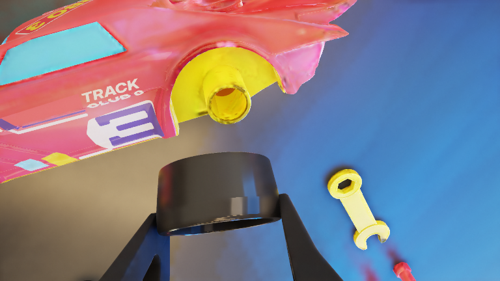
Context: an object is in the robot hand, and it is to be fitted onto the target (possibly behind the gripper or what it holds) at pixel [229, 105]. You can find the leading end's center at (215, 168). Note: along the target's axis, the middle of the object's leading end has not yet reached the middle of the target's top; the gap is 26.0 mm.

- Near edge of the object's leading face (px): (203, 153)
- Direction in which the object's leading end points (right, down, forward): [-0.13, -0.94, 0.32]
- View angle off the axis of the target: 28 deg
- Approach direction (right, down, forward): [-0.19, -0.54, 0.82]
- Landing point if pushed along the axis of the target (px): (209, 134)

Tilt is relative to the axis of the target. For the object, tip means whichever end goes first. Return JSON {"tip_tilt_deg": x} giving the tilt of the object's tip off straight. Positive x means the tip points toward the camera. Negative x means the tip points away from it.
{"tip_tilt_deg": 37}

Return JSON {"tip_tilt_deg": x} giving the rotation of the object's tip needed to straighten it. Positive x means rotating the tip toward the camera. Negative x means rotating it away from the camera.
{"tip_tilt_deg": -37}

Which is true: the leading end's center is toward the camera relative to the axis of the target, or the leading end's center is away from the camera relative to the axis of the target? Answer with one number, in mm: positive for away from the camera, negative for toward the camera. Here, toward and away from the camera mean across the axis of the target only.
13

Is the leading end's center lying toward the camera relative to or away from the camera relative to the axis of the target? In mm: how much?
13 mm away

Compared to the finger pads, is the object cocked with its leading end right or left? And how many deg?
0 deg
